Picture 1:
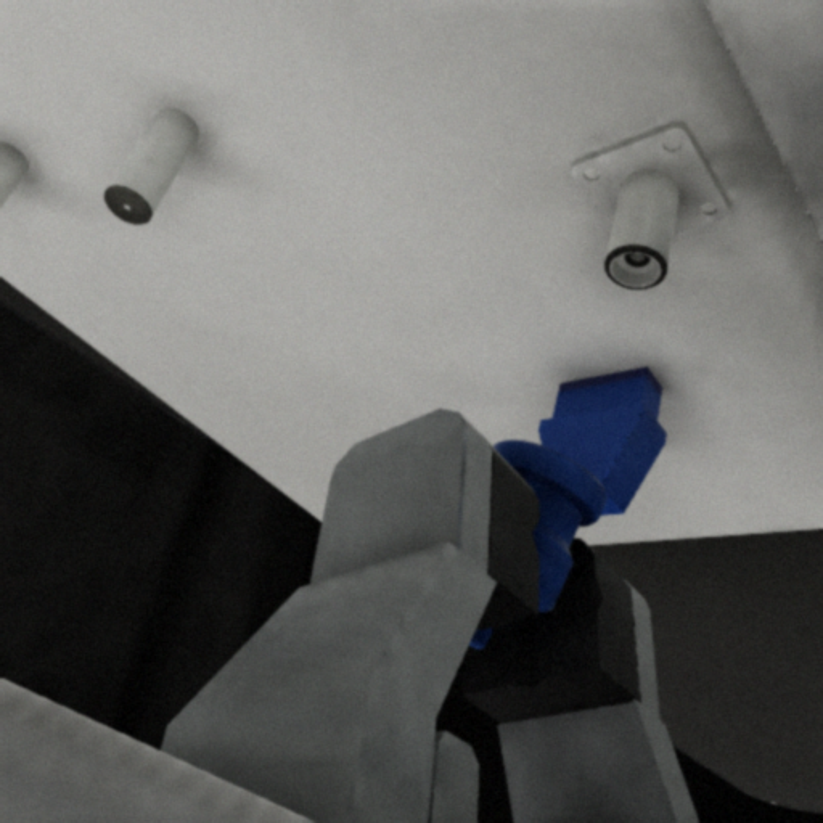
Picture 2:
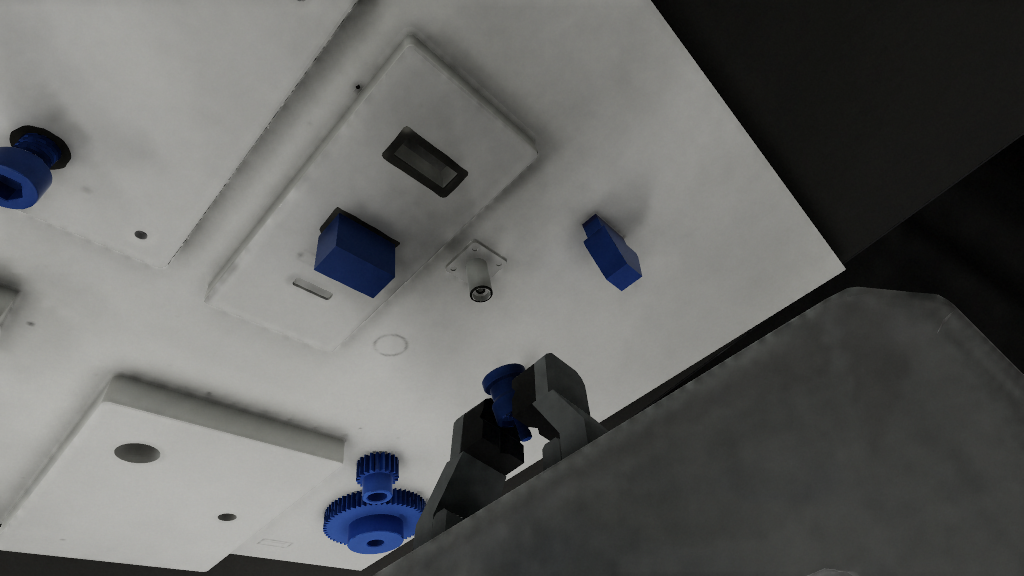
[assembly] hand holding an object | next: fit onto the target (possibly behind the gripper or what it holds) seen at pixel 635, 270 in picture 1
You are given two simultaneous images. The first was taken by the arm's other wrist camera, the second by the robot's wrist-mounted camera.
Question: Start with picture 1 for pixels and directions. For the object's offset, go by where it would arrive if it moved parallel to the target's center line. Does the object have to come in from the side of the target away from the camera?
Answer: Yes

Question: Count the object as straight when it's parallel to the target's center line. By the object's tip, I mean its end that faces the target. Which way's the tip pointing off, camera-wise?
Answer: Toward the camera.

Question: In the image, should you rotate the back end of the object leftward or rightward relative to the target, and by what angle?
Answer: Rightward, 12°

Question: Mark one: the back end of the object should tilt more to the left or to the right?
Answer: right

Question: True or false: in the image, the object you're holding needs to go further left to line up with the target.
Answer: False

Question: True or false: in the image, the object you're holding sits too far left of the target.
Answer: True

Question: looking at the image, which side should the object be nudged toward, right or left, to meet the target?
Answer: right
